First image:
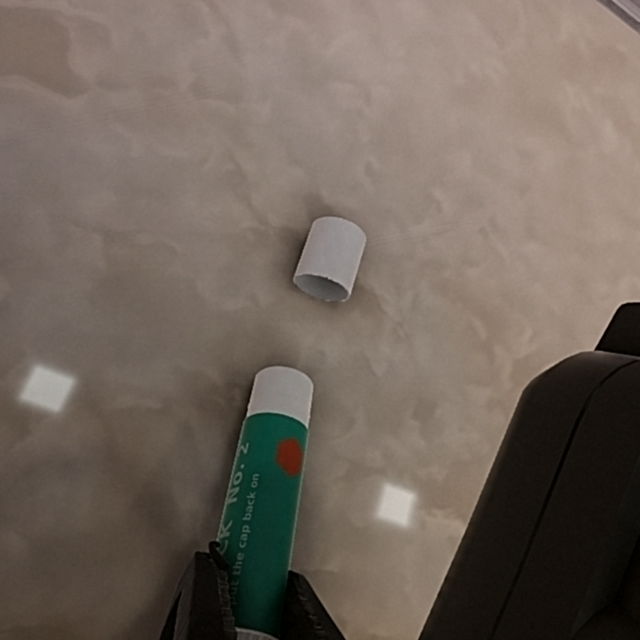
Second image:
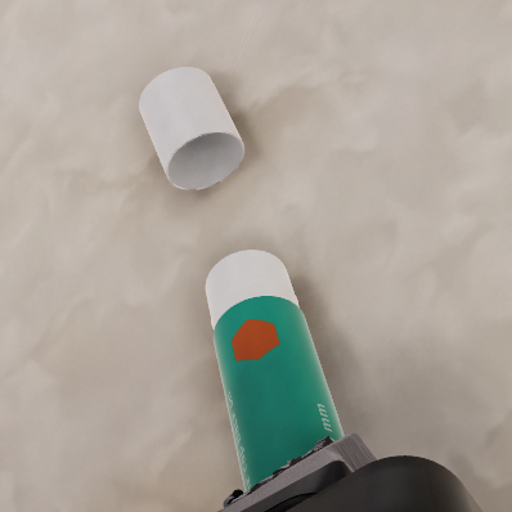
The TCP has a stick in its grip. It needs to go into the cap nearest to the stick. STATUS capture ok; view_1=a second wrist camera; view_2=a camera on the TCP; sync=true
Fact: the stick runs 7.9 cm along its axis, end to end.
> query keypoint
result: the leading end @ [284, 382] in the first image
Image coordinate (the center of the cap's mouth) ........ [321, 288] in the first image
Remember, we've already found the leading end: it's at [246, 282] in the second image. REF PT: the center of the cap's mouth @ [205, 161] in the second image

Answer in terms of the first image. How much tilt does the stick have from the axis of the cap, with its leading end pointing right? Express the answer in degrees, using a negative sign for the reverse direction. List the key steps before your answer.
Leading end at [284, 382]
50 mm back along its center line: [253, 550]
If it were straight, that would be at [228, 552]
The difference has a component of 22.5 px right
At about 3.81 px/mm, that's 22.5 / 3.81 = 5.9 mm
Its tail end leans asin(5.9 / 50) = 7° that way, so its leading end points left
Answer: -7

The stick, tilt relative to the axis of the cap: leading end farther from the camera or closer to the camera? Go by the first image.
Farther

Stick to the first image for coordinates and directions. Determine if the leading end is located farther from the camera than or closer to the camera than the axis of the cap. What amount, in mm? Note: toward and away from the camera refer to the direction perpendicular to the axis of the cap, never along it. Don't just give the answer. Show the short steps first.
The first image: leading end at [284, 382], cap at [321, 288]
The second image: leading end at [246, 282], cap at [205, 161]
Let g be the gap along the axis, d the offset away from the first image's camera, and s the offset to the right in the first image
s ≈ -1.9 mm
In the first image it looks 30.8 mm out along the axis: 0.92 g + 0.39 d = 30.8
In the second image it looks -2.8 mm across the axis (right is positive): 0.58 d + 0.82 s = -2.8
Solving: g = 34.4 mm, d = -2.1 mm
Answer: Closer, 2.1 mm
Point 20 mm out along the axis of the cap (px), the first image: [303, 343]
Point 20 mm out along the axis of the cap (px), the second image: [235, 227]
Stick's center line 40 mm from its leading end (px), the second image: [283, 420]
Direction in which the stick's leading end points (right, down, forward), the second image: [-0.15, -0.66, 0.74]
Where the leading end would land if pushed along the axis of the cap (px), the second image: [193, 164]
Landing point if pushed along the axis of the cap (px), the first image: [316, 283]
